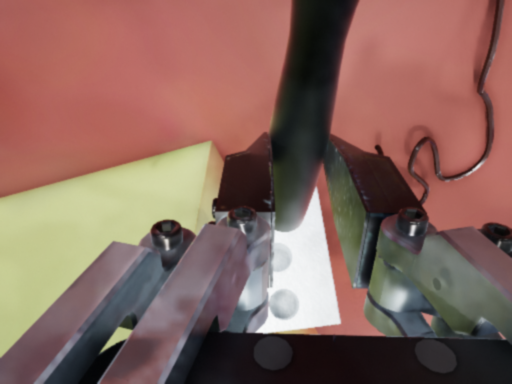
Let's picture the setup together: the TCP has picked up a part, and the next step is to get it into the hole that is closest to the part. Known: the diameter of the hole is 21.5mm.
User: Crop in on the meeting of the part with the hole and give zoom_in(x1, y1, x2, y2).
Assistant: zoom_in(170, 100, 370, 300)
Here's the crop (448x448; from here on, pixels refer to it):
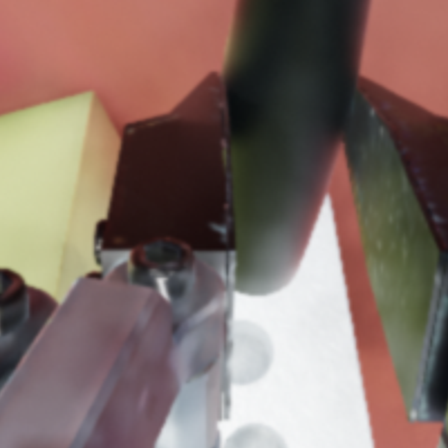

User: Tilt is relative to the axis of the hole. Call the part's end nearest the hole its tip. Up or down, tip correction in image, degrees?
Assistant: Up 8°

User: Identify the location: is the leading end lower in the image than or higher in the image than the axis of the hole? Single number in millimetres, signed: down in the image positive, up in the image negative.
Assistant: -7.9
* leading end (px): (255, 254)
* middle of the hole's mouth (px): (241, 351)
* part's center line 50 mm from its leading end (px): (275, 141)
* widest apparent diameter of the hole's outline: 66 px
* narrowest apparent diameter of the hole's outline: 65 px
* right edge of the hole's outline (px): (273, 351)
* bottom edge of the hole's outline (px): (241, 385)
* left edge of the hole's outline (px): (208, 352)
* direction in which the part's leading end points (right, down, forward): [0.00, 0.41, 0.91]
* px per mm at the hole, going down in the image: 3.0
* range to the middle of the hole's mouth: 28.8 cm
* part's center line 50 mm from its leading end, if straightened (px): (263, 181)
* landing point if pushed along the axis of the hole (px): (246, 328)
